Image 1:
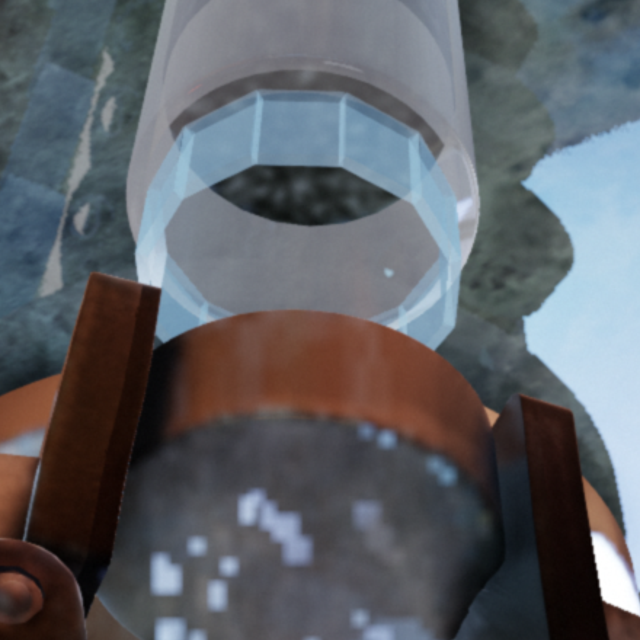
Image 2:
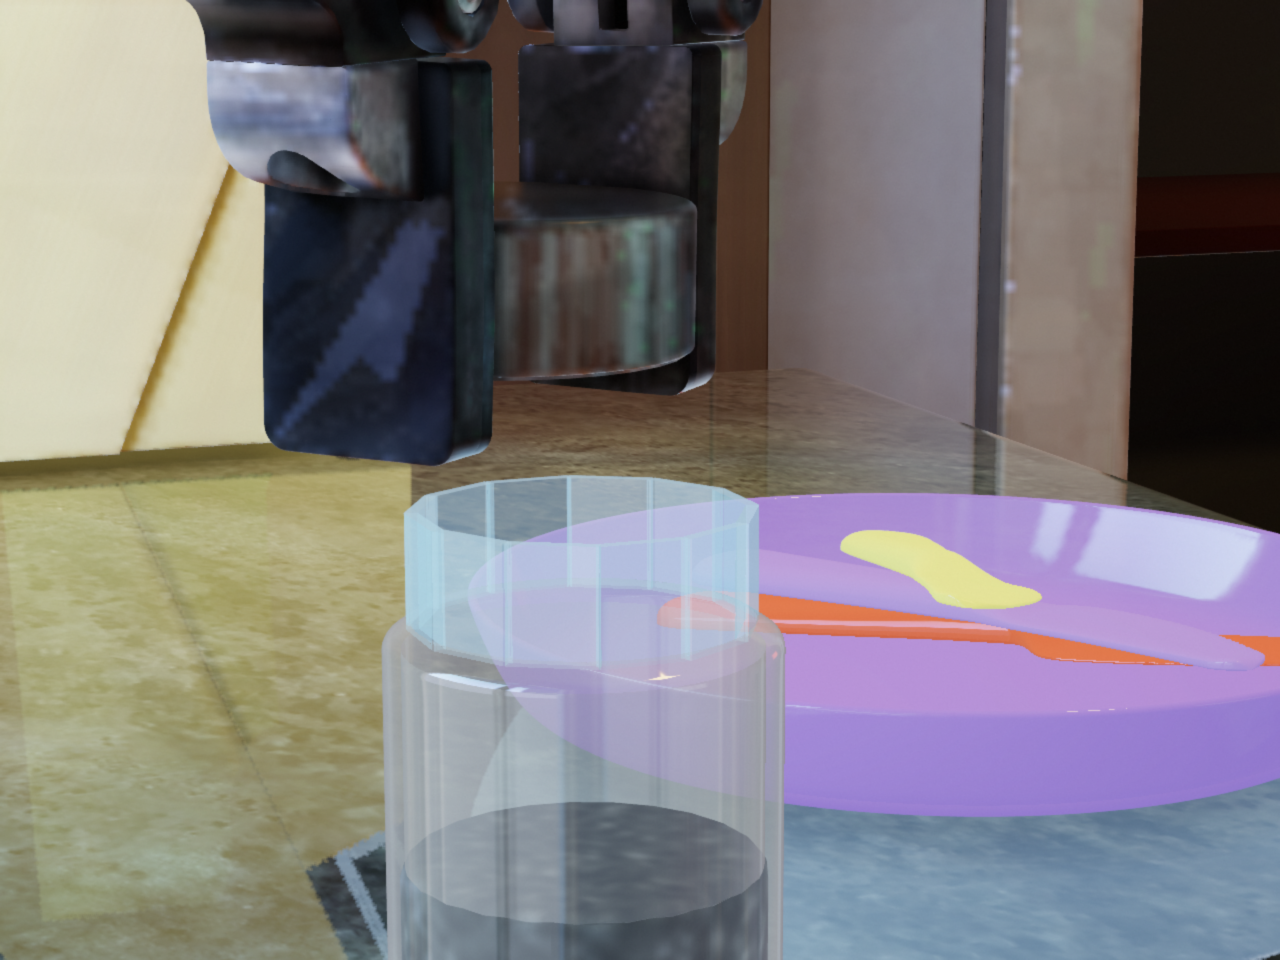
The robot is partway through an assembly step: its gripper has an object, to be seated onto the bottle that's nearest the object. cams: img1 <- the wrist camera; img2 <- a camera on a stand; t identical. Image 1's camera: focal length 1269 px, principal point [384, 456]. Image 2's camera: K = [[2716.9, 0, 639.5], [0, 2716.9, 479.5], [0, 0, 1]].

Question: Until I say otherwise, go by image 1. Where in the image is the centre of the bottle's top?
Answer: [299, 291]

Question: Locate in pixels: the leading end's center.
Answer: [298, 458]

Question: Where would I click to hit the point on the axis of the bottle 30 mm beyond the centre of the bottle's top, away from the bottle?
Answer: [289, 488]

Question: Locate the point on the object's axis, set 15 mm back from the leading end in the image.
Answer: [294, 564]

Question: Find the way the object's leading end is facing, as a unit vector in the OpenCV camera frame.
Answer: [-0.02, -0.72, 0.70]

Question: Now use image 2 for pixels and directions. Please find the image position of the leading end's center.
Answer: [487, 348]

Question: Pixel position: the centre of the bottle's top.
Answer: [582, 508]

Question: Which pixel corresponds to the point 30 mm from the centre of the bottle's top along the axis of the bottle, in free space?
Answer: [581, 220]

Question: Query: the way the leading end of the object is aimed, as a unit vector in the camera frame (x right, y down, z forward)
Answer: [-0.01, 0.98, 0.20]

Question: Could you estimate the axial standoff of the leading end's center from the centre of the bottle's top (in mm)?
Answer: 16.7 mm

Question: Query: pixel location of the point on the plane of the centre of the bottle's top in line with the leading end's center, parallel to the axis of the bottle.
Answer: [489, 506]

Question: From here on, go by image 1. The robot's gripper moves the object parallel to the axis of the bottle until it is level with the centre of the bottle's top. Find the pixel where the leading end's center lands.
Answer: [303, 355]

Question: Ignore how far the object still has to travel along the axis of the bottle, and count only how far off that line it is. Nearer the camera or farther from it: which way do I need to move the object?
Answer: Nearer the camera.

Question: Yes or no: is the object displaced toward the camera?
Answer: No

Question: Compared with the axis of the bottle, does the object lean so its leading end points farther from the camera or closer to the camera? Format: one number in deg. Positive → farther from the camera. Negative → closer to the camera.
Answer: 1

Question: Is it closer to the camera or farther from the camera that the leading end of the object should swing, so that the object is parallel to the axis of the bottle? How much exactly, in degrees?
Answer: closer, 1°

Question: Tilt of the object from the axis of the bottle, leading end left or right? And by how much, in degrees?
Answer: 0°

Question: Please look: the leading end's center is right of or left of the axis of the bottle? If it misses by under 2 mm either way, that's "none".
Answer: none

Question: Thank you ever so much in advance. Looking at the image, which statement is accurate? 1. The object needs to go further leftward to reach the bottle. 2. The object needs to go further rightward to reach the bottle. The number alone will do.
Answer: 1

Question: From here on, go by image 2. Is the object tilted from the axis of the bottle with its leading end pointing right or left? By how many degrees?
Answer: left, 1°

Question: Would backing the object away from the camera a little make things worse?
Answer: Yes

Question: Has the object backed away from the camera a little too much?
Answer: Yes

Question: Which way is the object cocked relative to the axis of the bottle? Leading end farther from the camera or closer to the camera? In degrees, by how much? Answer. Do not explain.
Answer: 0°

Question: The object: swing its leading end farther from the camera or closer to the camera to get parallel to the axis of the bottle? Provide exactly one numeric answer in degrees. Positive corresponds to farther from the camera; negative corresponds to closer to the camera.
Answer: 0
